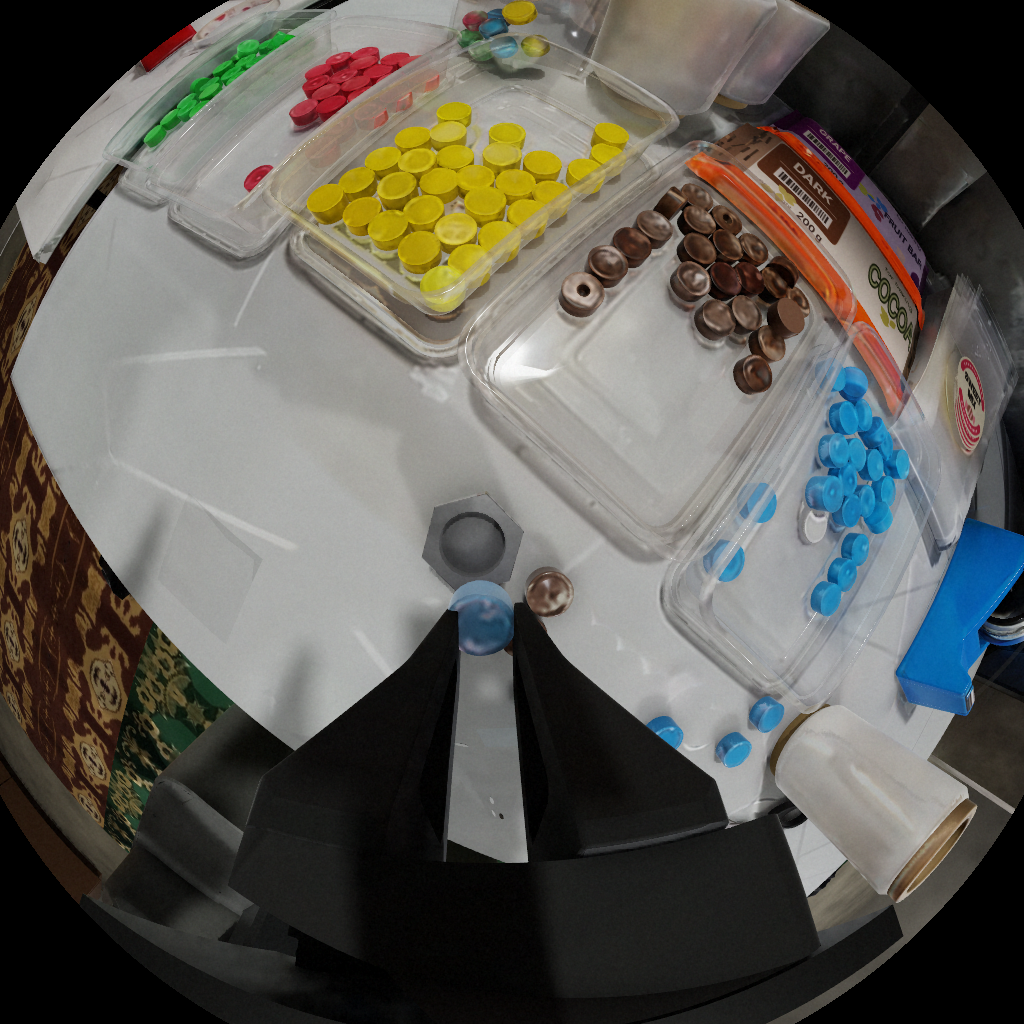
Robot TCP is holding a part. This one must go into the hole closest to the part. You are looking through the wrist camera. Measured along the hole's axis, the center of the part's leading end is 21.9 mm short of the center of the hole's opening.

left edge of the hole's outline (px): [438, 545]
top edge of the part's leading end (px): [480, 579]
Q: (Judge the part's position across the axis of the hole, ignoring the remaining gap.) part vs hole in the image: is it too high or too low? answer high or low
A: low
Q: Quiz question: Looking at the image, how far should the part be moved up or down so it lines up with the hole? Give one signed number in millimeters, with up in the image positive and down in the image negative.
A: +16.0 mm
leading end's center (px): [481, 609]
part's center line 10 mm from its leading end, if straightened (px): [480, 620]
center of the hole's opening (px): [472, 545]
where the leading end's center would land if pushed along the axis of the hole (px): [481, 589]
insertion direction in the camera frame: [-0.06, -0.08, 0.99]
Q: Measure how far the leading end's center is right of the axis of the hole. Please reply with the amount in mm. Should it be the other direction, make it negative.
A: 3.2
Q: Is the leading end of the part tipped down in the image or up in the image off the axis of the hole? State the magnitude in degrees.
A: up, 6 degrees
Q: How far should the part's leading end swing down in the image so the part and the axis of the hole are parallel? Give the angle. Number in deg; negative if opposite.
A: 6
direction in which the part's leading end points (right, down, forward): [-0.05, -0.19, 0.98]
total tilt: 6 degrees
